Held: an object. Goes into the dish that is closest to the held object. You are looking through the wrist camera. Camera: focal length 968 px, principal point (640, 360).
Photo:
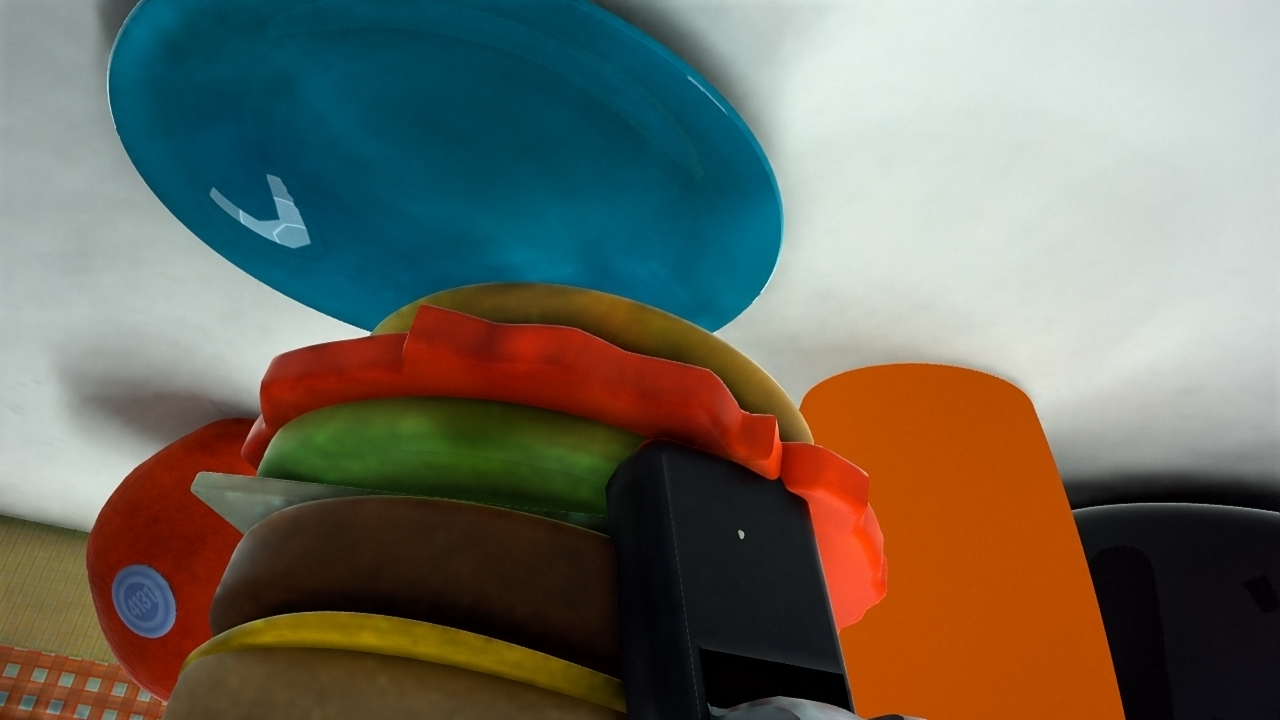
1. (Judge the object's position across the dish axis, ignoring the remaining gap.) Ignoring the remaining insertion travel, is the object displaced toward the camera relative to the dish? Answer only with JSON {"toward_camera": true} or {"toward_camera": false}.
{"toward_camera": true}
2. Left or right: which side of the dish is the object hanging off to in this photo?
right
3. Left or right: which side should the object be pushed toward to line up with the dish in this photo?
left
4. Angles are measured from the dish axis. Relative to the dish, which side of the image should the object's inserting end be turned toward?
Left
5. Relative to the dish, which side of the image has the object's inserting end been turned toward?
Right
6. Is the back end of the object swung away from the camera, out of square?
No
